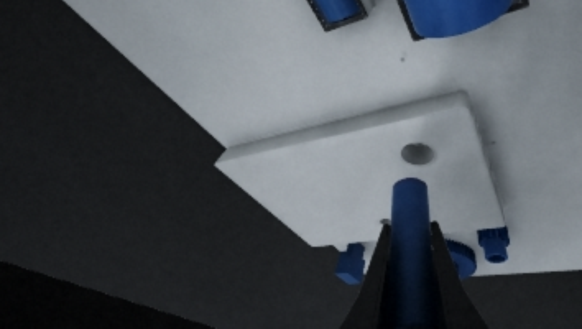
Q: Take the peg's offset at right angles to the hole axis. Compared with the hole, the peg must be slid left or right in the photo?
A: Right
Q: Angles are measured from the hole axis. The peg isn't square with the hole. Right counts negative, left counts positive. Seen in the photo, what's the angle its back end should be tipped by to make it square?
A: 7°
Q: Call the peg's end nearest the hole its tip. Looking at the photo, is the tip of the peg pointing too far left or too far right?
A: It's pointing too far left.
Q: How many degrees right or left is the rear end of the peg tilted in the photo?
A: 7° right.
